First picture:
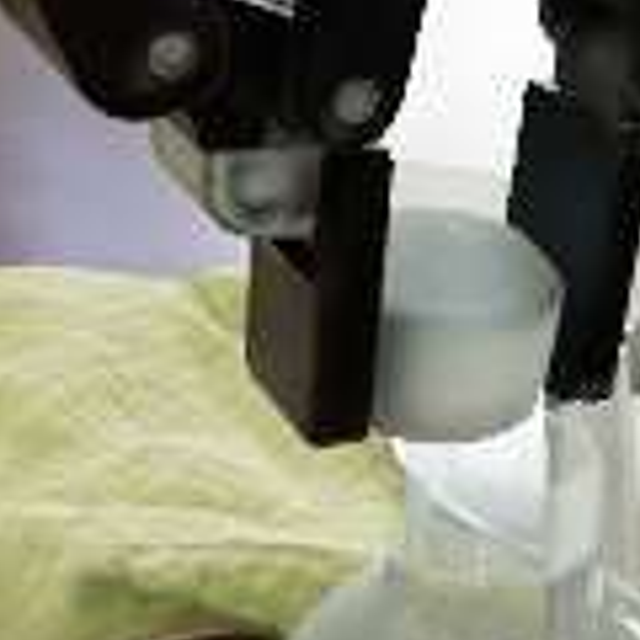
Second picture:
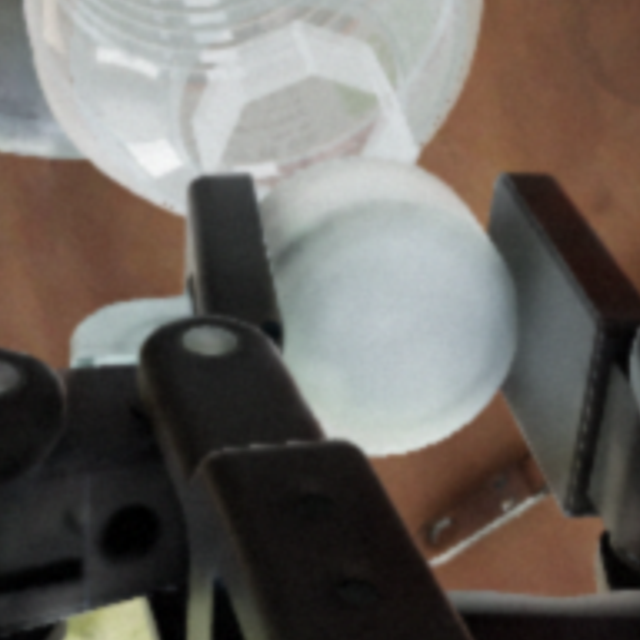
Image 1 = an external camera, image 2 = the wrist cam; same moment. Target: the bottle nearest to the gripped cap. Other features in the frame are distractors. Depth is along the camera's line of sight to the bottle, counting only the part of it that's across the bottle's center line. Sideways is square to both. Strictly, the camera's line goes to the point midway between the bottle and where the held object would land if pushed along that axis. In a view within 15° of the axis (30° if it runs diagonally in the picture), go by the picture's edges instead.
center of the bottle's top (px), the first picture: (505, 448)
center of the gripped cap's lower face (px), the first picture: (424, 371)
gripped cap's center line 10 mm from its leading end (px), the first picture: (437, 306)
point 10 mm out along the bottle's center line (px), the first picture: (509, 377)
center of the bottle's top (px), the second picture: (311, 162)
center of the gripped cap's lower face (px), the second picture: (355, 279)
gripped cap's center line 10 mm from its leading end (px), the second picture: (371, 311)
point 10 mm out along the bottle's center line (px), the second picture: (326, 203)
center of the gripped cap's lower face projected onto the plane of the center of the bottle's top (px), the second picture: (345, 253)
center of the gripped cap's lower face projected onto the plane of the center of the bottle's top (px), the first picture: (422, 414)
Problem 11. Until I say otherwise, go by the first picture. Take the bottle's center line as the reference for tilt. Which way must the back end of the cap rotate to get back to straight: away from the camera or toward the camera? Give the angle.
Away from the camera, 8°
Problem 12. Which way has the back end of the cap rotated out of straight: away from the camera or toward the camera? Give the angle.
Toward the camera, 8°
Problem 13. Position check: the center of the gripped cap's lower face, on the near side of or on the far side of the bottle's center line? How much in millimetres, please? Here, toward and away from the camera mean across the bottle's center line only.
8.0 mm to the far side
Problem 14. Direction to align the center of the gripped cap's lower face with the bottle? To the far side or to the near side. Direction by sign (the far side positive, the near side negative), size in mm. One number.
-8.0
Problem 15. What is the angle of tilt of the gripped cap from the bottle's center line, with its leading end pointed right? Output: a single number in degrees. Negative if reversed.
-7
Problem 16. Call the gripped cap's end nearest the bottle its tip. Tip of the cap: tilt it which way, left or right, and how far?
7° to the right
